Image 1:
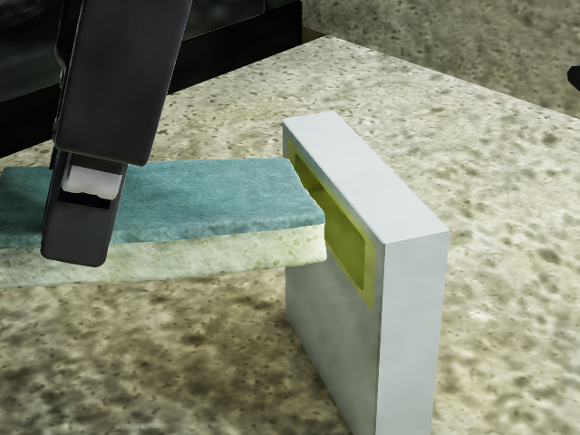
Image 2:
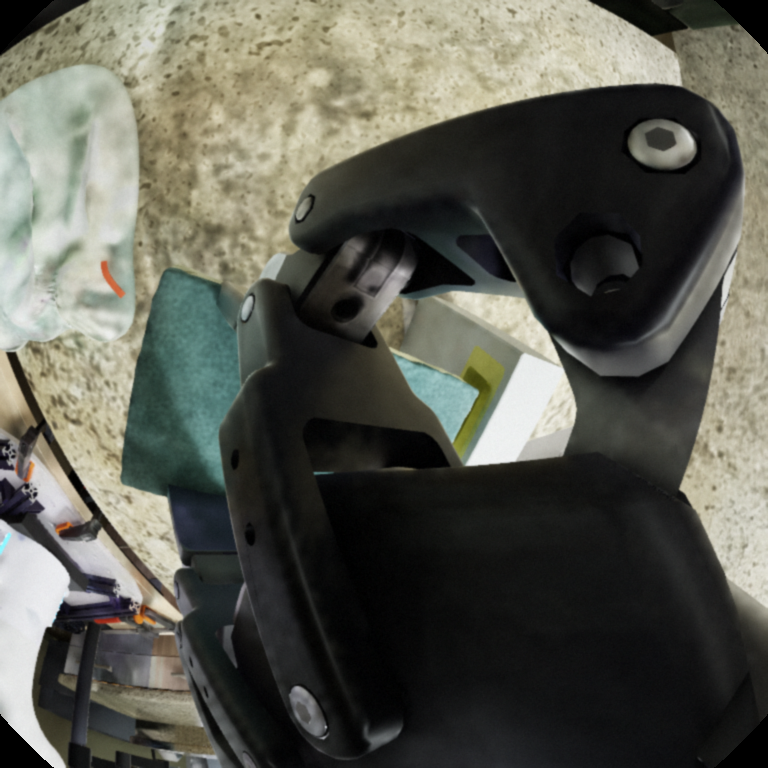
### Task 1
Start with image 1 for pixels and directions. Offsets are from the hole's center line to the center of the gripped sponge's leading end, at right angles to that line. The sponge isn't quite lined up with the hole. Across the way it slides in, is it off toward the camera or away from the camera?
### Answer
toward
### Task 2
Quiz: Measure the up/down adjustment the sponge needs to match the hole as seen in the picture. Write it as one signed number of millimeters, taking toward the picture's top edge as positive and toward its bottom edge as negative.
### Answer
-5.5 mm
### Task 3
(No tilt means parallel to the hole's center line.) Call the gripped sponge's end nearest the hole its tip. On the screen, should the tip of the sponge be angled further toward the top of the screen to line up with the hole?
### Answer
Yes
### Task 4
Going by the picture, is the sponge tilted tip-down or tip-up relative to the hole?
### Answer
tip-down
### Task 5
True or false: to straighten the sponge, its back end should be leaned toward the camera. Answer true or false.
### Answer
true
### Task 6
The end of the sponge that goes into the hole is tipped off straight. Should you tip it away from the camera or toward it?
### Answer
away
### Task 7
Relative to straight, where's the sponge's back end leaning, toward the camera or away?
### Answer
It's leaning away from the camera.
